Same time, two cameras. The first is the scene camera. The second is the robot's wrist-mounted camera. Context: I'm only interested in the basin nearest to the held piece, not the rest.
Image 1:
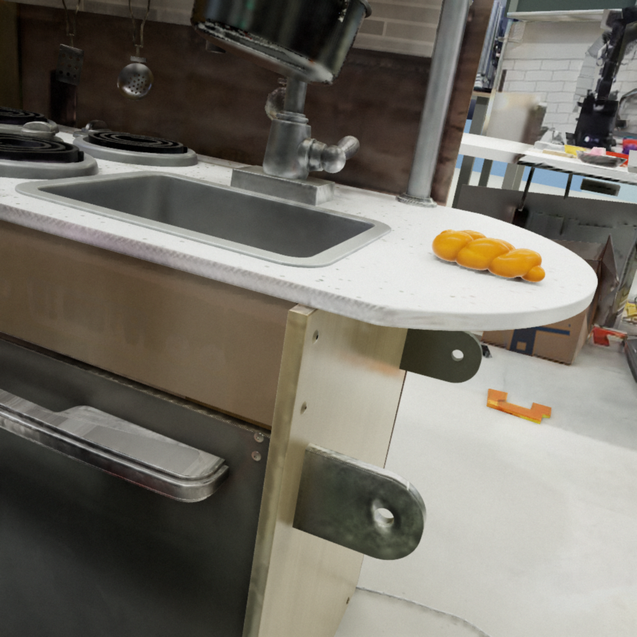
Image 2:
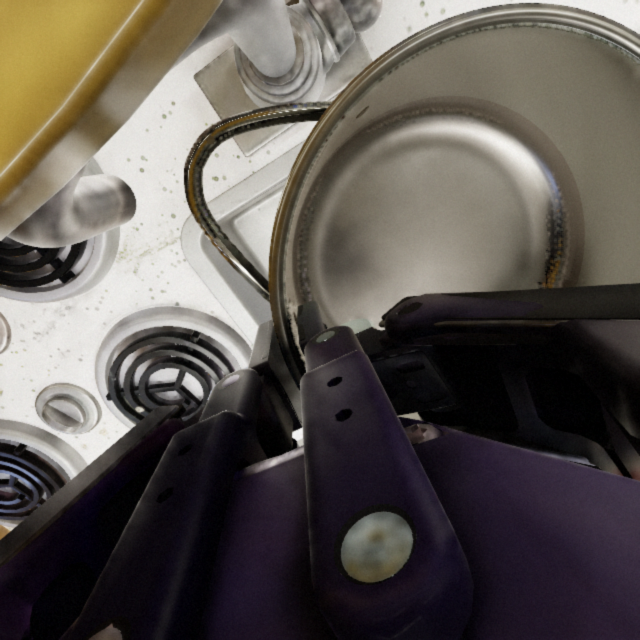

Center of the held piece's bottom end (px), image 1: [262, 61]
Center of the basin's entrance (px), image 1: [216, 206]
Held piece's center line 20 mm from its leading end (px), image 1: [271, 34]
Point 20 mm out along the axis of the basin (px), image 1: [218, 181]
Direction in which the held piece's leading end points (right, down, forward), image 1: [-0.35, 0.90, 0.26]
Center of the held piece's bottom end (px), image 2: [427, 258]
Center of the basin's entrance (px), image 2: [385, 252]
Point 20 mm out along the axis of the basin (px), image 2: [390, 260]
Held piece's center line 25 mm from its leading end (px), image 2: [451, 264]
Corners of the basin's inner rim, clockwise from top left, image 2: [191, 237], [500, 40], [567, 266], [308, 393]
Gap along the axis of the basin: 111.5 mm
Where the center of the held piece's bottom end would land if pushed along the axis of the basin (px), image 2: [382, 209]
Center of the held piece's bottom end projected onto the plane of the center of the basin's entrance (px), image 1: [246, 205]
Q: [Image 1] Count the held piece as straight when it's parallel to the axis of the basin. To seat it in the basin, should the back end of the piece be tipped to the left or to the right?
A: left
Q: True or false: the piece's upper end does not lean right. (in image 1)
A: false
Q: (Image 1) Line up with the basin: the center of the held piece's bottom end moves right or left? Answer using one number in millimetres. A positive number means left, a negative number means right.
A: 24.2
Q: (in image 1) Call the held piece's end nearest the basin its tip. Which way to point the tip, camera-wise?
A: Away from the camera.
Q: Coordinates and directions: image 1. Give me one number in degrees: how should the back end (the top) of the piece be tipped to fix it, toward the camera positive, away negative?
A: +3°
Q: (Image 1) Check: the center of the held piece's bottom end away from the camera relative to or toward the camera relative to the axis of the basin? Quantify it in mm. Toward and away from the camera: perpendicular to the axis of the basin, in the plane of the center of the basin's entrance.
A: Away, 18.9 mm
